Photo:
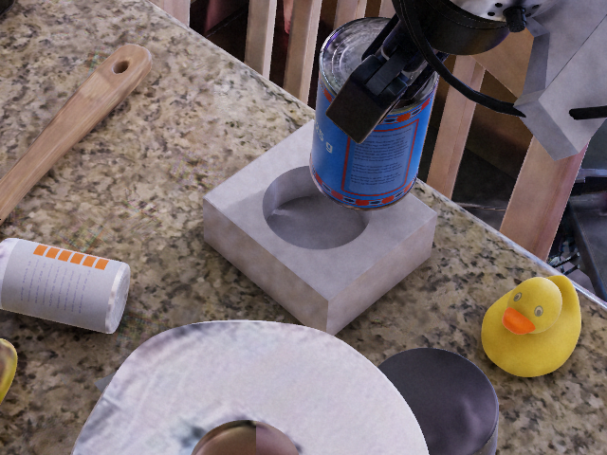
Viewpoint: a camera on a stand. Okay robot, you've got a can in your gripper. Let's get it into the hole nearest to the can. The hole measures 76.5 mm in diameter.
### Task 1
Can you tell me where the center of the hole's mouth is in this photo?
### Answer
(317, 206)
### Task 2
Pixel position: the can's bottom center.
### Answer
(363, 165)
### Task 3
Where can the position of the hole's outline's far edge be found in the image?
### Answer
(321, 165)
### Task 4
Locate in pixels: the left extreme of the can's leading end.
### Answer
(309, 160)
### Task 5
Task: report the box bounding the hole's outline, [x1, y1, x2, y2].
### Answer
[262, 165, 371, 249]
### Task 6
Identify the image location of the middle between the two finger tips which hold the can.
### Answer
(381, 96)
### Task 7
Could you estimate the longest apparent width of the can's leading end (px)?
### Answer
109
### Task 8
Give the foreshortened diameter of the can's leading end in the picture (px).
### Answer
89
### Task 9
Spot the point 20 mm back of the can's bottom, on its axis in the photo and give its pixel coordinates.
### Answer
(366, 148)
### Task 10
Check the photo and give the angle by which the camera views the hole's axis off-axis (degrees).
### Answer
40
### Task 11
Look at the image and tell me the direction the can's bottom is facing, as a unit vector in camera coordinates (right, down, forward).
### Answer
[-0.05, 0.52, 0.85]
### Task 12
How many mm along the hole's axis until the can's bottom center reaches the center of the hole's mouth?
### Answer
30.3 mm
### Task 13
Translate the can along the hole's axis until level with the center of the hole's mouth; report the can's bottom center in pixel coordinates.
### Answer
(360, 193)
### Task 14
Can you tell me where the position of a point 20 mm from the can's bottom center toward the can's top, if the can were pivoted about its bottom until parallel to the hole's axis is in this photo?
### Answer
(365, 145)
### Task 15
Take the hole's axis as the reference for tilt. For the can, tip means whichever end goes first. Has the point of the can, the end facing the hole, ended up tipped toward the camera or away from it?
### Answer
Away from it
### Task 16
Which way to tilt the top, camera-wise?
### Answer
Away from the camera.
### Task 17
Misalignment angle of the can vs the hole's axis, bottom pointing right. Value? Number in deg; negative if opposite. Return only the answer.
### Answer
-2
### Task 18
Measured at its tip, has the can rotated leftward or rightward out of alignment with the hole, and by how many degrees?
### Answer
Leftward, 2°
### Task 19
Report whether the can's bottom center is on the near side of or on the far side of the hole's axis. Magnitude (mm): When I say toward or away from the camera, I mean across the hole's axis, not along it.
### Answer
14.9 mm to the far side
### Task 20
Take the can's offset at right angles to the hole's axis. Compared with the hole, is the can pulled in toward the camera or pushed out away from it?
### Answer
Pushed out
